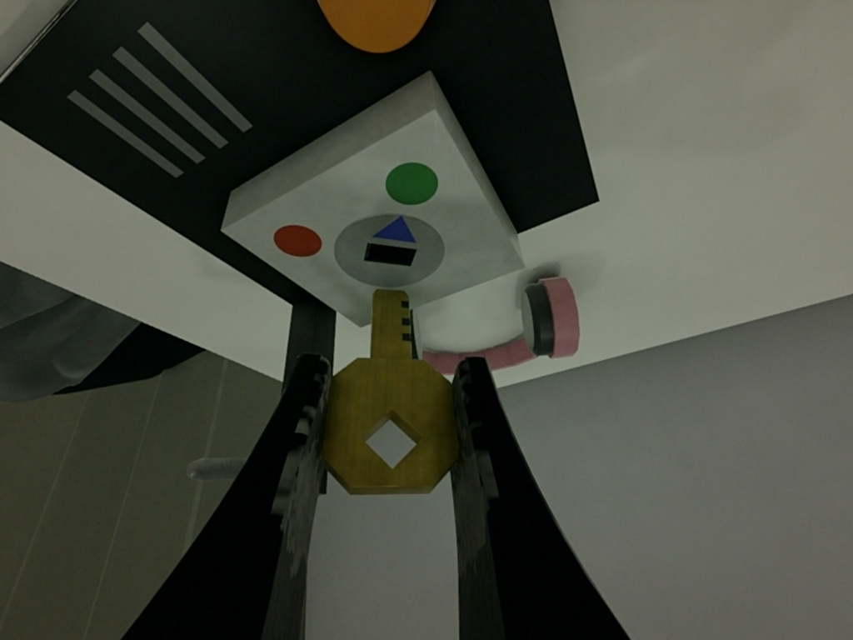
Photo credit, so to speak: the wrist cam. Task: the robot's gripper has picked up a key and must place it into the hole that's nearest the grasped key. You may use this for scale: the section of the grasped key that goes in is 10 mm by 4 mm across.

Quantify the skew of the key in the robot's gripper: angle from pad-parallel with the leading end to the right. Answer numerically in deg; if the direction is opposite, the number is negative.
-2
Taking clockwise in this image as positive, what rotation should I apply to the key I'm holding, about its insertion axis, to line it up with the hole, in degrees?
+6°
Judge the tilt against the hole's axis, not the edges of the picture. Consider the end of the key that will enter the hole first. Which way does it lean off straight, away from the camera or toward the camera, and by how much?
Away from the camera, 7°
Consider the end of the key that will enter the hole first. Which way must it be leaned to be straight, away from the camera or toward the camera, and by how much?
Toward the camera, 7°
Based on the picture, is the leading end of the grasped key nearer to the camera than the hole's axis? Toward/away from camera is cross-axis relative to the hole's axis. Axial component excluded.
No
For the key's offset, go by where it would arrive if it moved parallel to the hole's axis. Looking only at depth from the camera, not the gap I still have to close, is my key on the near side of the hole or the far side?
It's on the far side.
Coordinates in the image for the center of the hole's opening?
(390, 255)
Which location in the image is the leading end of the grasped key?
(390, 291)
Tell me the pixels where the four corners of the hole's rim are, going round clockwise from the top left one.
(369, 244), (414, 250), (409, 264), (366, 259)
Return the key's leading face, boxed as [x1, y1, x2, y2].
[373, 286, 406, 296]
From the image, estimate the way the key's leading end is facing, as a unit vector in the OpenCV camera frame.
[-0.06, -0.77, 0.63]
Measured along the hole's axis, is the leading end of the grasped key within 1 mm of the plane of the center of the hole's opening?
No
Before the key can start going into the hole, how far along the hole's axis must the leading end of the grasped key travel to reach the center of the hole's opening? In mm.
6 mm
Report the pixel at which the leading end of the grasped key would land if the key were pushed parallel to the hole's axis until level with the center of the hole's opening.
(389, 273)
